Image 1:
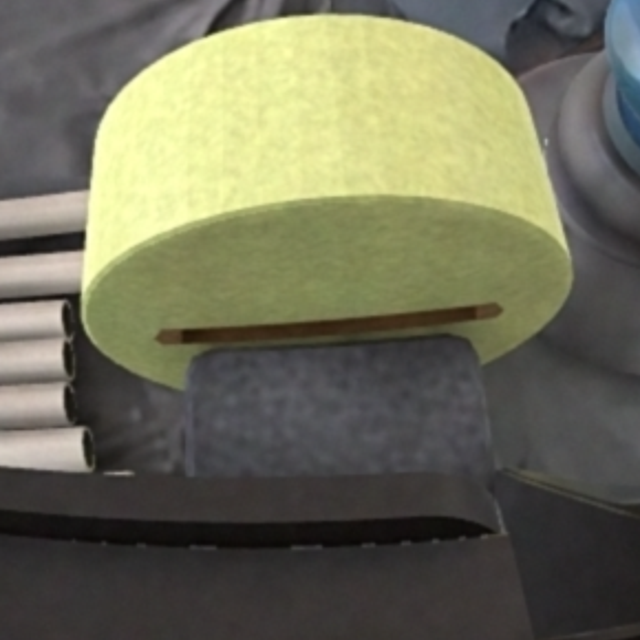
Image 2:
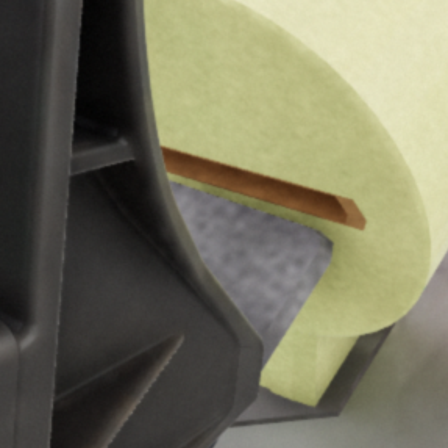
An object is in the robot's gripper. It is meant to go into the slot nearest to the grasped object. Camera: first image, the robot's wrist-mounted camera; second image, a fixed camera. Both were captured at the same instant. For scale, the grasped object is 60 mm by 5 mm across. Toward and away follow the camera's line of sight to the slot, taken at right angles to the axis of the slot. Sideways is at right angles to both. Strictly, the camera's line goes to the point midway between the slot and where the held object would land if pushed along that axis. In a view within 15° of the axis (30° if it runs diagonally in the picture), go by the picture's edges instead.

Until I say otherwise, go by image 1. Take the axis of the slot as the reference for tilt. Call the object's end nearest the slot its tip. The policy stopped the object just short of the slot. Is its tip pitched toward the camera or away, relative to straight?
Its tip is pitched toward the camera.

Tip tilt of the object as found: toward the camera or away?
As found, the tip is tilted 5° toward the camera.

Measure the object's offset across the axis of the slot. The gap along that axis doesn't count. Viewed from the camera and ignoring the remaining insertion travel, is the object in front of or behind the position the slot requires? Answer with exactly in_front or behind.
behind

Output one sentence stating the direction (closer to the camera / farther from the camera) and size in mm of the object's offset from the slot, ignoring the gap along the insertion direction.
The object is 6.2 mm farther from the camera.

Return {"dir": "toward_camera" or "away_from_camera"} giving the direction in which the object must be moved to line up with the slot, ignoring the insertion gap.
{"dir": "toward_camera"}
